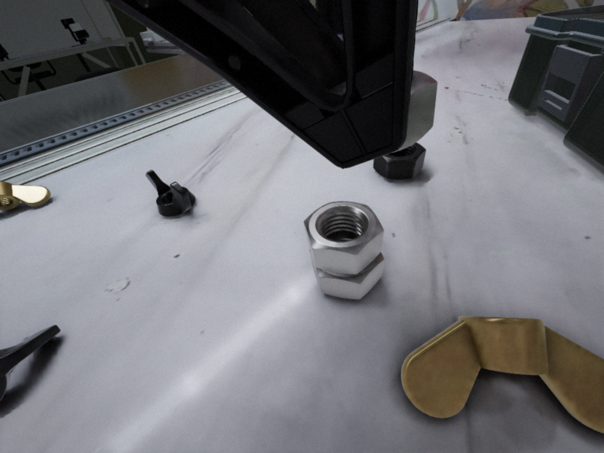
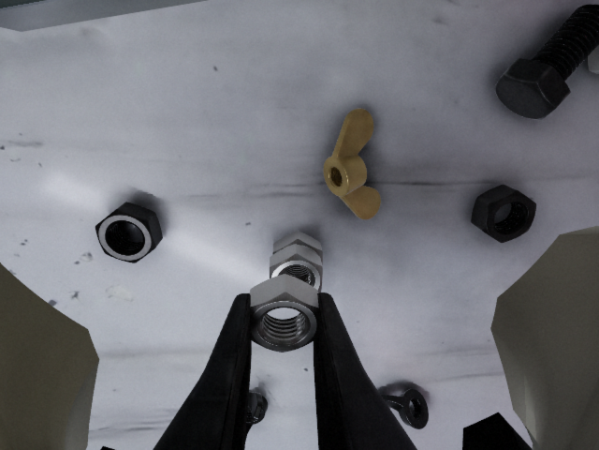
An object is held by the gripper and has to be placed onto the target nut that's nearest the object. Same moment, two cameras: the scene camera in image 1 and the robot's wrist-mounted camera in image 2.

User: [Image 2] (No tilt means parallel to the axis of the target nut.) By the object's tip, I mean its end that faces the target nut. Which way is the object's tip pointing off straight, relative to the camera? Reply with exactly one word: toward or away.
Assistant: toward
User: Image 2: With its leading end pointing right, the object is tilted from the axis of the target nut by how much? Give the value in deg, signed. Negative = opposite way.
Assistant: +1
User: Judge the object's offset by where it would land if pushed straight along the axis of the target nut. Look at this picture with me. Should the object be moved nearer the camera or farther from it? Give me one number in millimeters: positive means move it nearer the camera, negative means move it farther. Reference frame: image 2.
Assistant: -8.7 mm
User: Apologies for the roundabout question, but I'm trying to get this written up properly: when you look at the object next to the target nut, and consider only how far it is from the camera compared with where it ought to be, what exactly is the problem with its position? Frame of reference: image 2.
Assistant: It's too close to the camera
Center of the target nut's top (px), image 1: [342, 222]
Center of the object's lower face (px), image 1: [375, 135]
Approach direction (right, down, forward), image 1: [0.14, 0.72, 0.68]
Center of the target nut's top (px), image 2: [295, 281]
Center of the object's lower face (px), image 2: [283, 301]
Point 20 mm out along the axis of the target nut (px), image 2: [298, 309]
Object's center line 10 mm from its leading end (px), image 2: [283, 322]
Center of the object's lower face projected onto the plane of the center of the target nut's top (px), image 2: [282, 265]
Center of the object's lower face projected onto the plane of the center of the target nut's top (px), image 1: [370, 213]
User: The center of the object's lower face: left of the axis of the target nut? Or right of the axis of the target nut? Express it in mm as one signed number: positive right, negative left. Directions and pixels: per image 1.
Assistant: +9.1
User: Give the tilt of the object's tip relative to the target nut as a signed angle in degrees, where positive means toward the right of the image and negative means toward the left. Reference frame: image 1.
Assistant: +6°
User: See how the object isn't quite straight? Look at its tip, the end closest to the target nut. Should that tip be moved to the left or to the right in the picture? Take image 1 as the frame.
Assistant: Left
